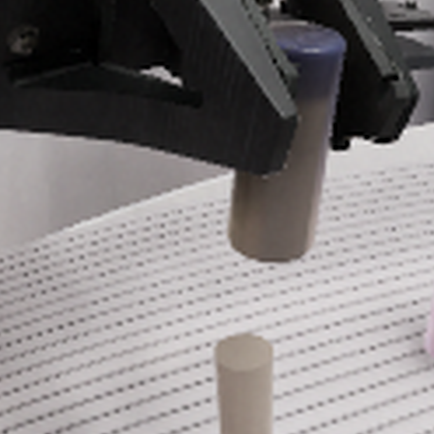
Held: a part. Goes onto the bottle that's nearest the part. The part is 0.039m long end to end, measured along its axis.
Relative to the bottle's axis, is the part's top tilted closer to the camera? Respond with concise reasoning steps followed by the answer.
If it were straight, the part would be seen about 61° from end-on
It's seen about 55° from end-on
Its top leans 61 - 55 = 6° closer to the camera, so its lower end points farther from the camera
=> Yes
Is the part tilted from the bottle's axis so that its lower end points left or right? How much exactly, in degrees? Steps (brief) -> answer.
Lower end at [270, 240]
30 mm back along its center line: [292, 84]
If it were straight, that would be at [279, 77]
The difference has a component of 12.9 px right
At about 6.59 px/mm, that's 12.9 / 6.59 = 2.0 mm
Its top leans asin(2.0 / 30) = 4° that way, so its lower end points left
=> Left, 4°
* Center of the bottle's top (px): [243, 351]
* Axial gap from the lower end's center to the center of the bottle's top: 25.7 mm
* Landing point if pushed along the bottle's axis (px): [267, 354]
